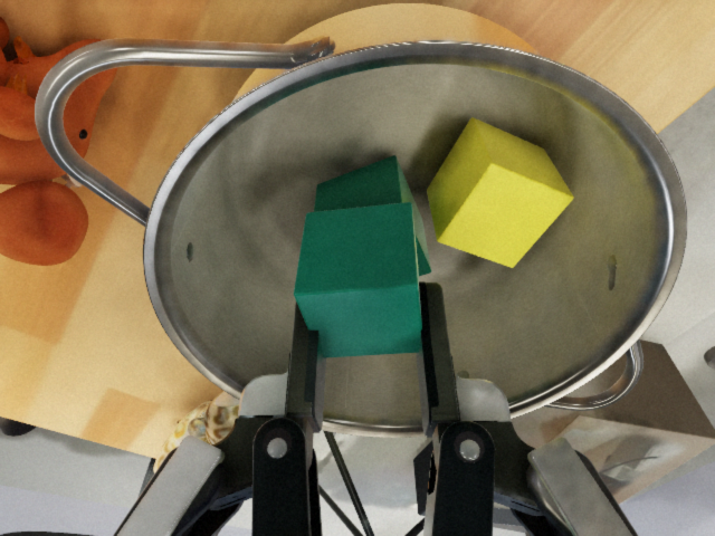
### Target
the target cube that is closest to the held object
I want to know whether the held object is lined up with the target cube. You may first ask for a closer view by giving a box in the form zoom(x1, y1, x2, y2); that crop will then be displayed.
zoom(220, 80, 490, 350)
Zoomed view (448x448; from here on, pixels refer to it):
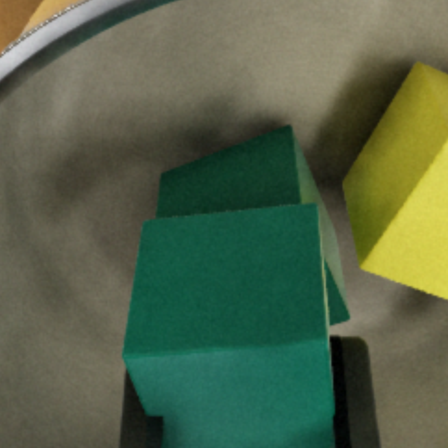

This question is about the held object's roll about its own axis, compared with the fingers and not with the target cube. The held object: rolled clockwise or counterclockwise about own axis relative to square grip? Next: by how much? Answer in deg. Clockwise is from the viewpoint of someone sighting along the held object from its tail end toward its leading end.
7.3 deg counterclockwise

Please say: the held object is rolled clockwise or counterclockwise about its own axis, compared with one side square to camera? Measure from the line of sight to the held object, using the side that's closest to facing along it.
Counterclockwise

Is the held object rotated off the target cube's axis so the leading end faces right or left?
Right

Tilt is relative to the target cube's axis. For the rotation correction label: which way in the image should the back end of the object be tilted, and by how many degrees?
Right, 2.1°

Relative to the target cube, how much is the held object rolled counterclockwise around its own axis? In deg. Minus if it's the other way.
-14.0

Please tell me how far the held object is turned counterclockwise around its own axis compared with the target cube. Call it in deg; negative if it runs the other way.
-14.0

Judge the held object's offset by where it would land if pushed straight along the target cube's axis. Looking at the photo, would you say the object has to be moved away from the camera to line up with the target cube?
Yes

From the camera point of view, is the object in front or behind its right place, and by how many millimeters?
In front, 7.3 mm

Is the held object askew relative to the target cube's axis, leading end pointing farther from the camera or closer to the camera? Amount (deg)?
6.1 deg closer

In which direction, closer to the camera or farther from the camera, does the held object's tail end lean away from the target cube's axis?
Farther

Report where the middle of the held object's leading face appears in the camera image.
[241, 272]

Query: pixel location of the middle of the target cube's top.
[253, 291]

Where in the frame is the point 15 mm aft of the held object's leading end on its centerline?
[239, 336]

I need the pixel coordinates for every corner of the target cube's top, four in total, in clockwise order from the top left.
[147, 258], [301, 204], [352, 321], [213, 363]

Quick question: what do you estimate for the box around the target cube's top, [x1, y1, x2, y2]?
[147, 204, 352, 363]

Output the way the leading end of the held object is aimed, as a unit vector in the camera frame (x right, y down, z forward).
[0.03, -0.75, 0.67]

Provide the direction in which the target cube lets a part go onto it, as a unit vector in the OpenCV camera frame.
[0.00, -0.67, 0.74]

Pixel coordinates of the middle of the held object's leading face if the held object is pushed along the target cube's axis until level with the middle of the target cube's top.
[241, 260]
